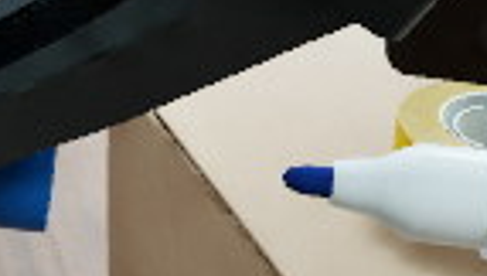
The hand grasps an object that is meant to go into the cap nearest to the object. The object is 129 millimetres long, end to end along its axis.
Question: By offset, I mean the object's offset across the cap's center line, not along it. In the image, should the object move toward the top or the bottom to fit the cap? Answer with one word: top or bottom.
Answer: bottom
